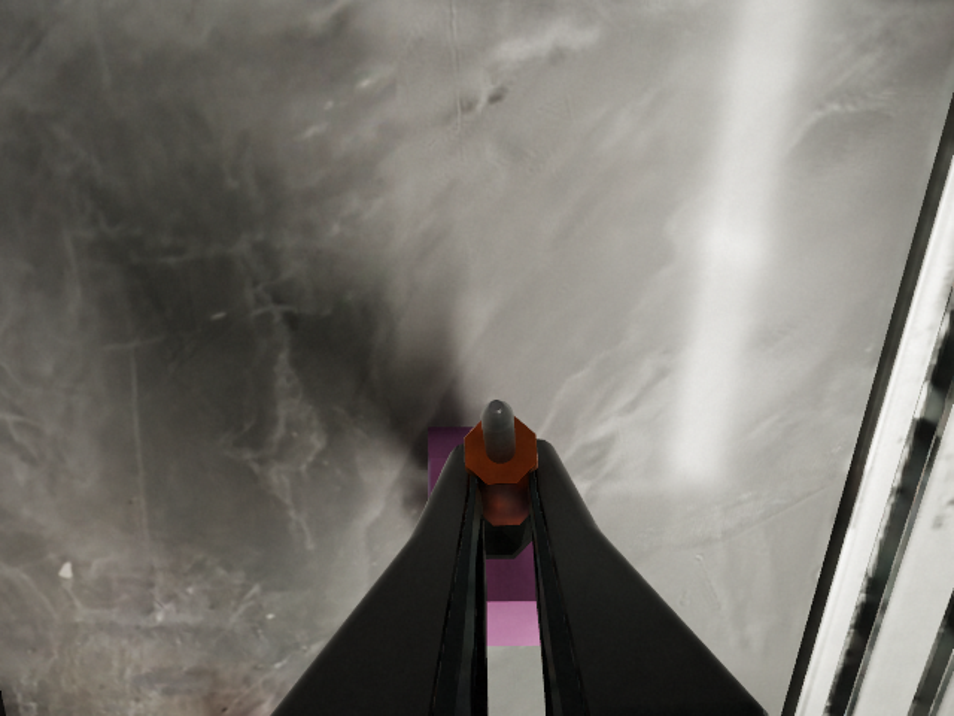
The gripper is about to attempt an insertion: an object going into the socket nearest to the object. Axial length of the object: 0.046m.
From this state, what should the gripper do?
Tilt the object's back end 5° right and 8° away from the camera, pivoting on its leading end. Move the object 2.4 mm away from the camera. Then push it straight in.
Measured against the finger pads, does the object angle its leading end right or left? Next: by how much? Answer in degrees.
0°
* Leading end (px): (505, 494)
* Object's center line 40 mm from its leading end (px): (497, 420)
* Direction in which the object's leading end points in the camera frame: [0.06, 0.41, 0.91]
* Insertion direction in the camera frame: [-0.05, 0.52, 0.85]
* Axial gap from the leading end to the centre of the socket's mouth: 20.2 mm
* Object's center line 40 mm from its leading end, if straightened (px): (523, 390)
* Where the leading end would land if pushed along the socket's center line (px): (498, 533)
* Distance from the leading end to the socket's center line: 2.5 mm
